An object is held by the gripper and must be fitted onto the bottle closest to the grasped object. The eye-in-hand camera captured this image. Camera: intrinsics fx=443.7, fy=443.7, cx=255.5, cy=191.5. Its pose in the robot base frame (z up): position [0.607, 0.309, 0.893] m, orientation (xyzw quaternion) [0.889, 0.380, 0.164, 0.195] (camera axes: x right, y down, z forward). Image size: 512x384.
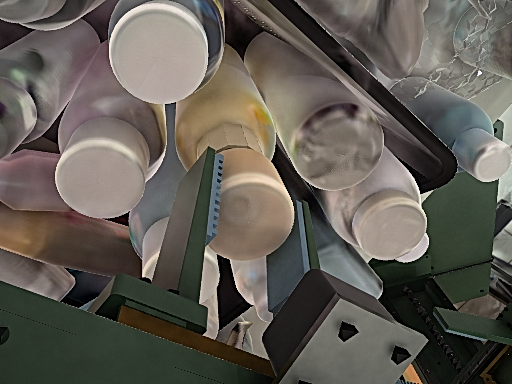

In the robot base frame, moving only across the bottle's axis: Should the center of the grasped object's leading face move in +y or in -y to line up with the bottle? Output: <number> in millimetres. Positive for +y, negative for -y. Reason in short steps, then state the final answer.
Move right ≈ -0.1 mm, along [0.52, 0.86, 0.00]
Move away from the camera ≈ -3.3 mm, along [0.86, -0.52, 0.00]
y: -0.1 × 0.86 + -3.3 × -0.52 = 1.6 mm
=> 1.6

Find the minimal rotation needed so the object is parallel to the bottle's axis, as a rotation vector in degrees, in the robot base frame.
[3, 0, 0]

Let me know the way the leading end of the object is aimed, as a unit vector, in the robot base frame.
[0.00, -0.05, -1.00]

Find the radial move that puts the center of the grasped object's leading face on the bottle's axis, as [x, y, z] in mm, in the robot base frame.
[-2.9, 1.7, 0.0]

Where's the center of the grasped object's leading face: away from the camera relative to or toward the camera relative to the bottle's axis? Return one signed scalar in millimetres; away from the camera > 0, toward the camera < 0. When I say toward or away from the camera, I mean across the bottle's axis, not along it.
3.3

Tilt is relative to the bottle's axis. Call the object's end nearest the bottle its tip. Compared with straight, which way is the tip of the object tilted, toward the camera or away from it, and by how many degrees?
Away from the camera, 2°

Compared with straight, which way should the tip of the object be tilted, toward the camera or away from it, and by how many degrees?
Toward the camera, 2°

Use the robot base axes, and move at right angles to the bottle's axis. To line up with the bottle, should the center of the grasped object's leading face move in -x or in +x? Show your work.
Move right ≈ -0.1 mm, along [0.52, 0.86, 0.00]
Move away from the camera ≈ -3.3 mm, along [0.86, -0.52, 0.00]
x: -0.1 × 0.52 + -3.3 × 0.86 = -2.9 mm
=> -x
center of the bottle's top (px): [234, 178]
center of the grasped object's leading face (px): [237, 188]
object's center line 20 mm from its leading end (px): [244, 208]
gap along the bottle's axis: 3.2 mm
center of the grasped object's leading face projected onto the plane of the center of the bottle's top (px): [236, 184]
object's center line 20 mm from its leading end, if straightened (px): [242, 210]
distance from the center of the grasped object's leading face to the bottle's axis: 3.3 mm
